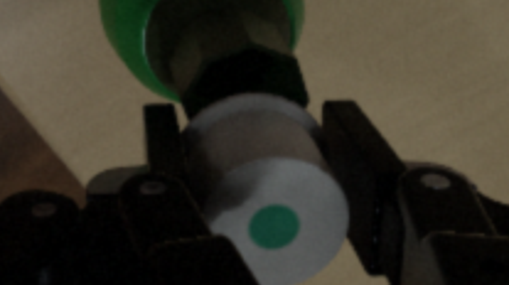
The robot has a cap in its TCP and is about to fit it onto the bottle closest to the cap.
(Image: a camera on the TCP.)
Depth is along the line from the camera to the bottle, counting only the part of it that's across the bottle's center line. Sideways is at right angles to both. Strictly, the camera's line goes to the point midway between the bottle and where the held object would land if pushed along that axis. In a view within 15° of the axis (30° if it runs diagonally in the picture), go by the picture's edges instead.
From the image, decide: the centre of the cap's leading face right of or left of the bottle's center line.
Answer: Left
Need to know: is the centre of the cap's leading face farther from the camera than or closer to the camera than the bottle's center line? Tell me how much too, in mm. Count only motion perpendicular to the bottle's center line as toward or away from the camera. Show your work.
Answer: Leading end at (248, 165), bottle at (245, 101)
Gap along the axis ≈ 5.6 mm
Pushed straight on, it lands at (243, 151)
Its miss has a component of 45.8 px farther from the camera
Scale that way ≈ 3.72 px/mm
Offset = 45.8 / 3.72 = 12.3 mm
Answer: Farther, 12.3 mm
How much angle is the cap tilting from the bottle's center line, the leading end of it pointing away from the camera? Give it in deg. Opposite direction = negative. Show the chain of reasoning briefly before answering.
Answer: Leading end at (248, 165)
20 mm back along its center line: (270, 216)
If it were straight, that would be at (271, 223)
The difference has a component of 6.2 px closer to the camera
At about 4.02 px/mm, that's 6.2 / 4.02 = 1.5 mm
Its tail end leans asin(1.5 / 20) = 4° that way, so its leading end points farther from the camera
Answer: 4
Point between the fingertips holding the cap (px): (245, 140)
